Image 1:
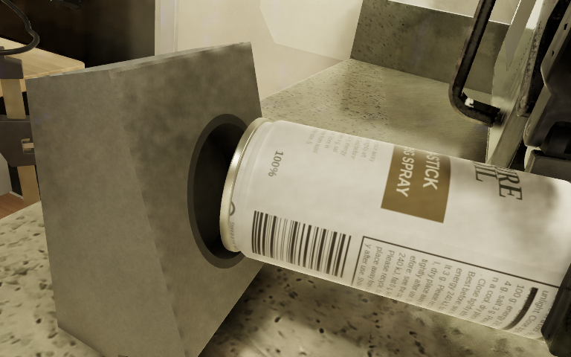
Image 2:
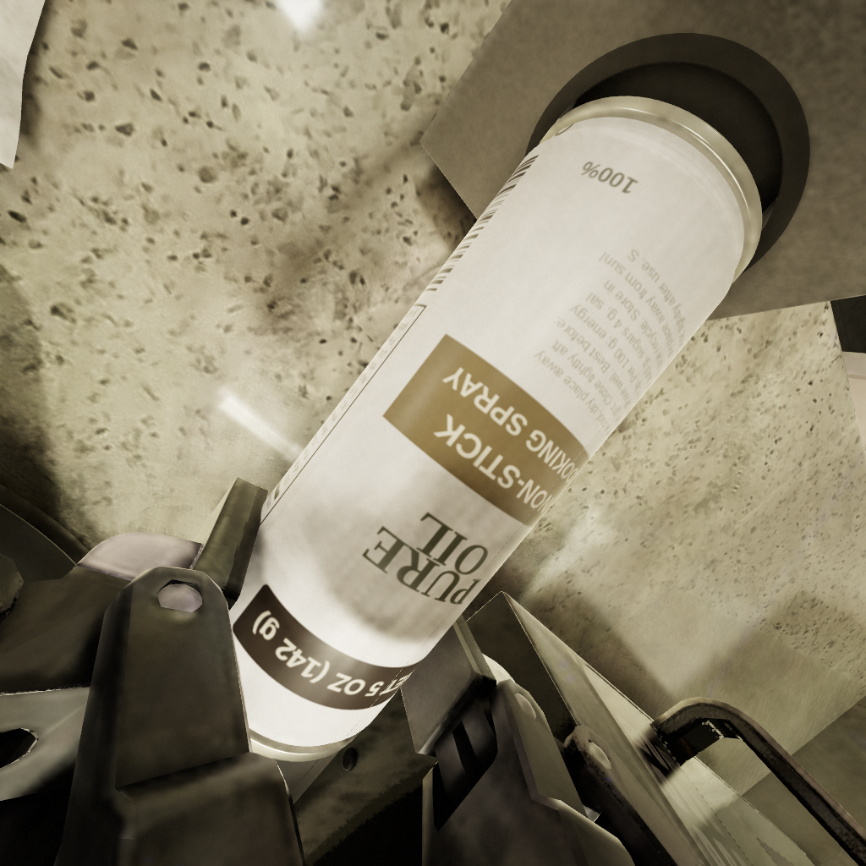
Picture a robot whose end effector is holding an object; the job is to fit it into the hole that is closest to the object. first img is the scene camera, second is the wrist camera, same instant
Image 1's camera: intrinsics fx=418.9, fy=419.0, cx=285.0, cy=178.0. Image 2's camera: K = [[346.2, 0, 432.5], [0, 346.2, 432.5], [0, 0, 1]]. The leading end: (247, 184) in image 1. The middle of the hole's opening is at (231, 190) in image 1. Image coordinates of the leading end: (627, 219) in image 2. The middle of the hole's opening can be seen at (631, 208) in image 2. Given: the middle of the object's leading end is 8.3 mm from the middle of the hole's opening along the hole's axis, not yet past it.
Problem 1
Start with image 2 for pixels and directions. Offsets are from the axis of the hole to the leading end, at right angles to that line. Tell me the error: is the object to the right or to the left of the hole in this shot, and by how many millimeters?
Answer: To the right, 0.6 millimeters
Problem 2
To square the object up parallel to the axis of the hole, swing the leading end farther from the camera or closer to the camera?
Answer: Farther
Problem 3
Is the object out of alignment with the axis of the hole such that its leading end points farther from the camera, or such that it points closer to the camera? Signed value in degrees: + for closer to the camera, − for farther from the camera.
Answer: 15.3
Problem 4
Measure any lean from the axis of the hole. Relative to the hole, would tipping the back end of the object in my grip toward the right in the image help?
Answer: Yes
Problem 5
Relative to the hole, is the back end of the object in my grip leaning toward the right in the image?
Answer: No
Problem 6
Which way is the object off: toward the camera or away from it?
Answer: Toward the camera, 3.9 mm.
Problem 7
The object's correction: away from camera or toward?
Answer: Away from the camera.
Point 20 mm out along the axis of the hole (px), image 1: (279, 191)
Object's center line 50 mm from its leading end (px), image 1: (379, 217)
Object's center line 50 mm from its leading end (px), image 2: (488, 395)
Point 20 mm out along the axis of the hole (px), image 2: (593, 266)
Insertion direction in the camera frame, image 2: [0.56, -0.80, 0.21]
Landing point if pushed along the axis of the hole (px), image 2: (644, 195)
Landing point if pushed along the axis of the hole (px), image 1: (228, 183)
